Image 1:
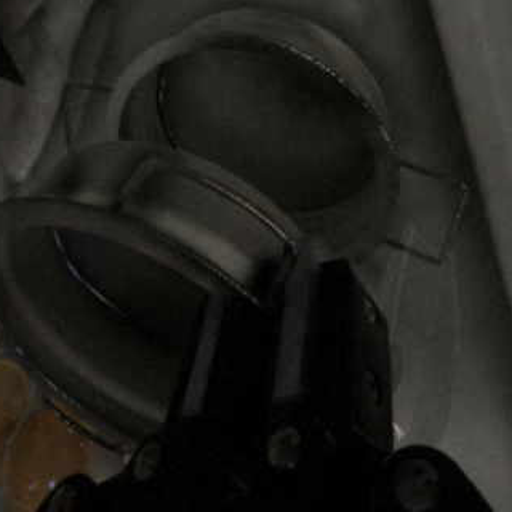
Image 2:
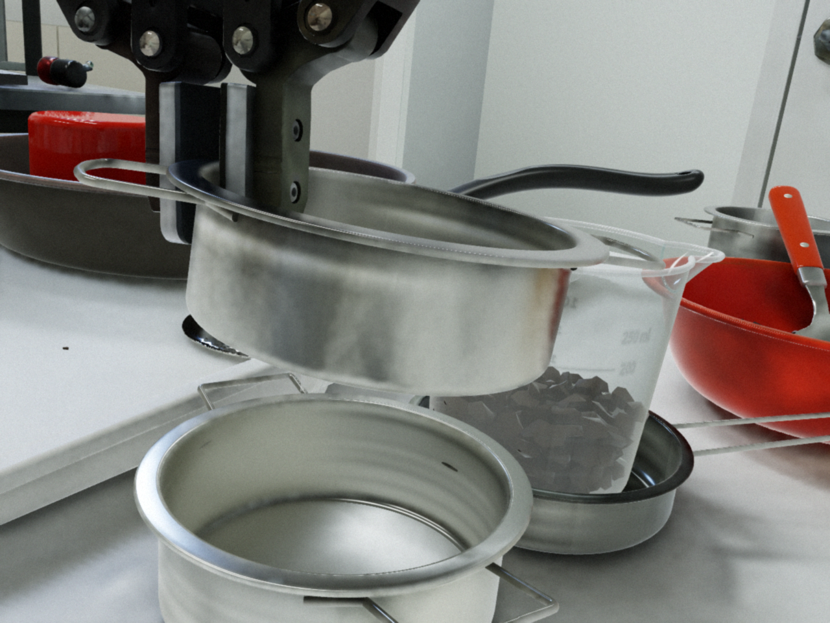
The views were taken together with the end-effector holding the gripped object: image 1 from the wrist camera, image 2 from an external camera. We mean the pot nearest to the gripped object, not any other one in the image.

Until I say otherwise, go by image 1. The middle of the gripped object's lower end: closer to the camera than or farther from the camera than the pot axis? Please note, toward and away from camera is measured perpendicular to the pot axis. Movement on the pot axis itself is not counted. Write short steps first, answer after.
Image 1: leading end at (178, 258), pot at (238, 170)
Image 2: leading end at (370, 327), pot at (339, 468)
Let g be the gap along the axis, d the offset away from image 1's camera, and s the offset to the right in image 1
s ≈ -3.9 mm
In image 1 it looks 28.8 mm out along the axis: 0.66 g + 0.75 d + 0.01 s = 28.8
In image 2 it looks 4.8 mm across the axis (right is positive): 0.98 d - 0.22 s = 4.8
Solving: g = 39.1 mm, d = 4.0 mm
Final answer: Farther
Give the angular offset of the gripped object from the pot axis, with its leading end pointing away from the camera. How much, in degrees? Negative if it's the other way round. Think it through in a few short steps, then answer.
If it were straight, the gripped object would be seen about 51° from end-on
It's seen about 57° from end-on
Its back end leans 57 - 51 = 6° farther from the camera, so its leading end points closer to the camera
Final answer: -6
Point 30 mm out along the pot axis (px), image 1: (207, 234)
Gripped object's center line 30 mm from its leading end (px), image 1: (127, 358)
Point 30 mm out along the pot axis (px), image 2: (347, 357)
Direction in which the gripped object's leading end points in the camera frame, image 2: [-0.19, 0.95, 0.26]
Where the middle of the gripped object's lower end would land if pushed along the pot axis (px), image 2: (358, 474)
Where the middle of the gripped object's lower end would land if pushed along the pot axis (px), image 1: (223, 173)
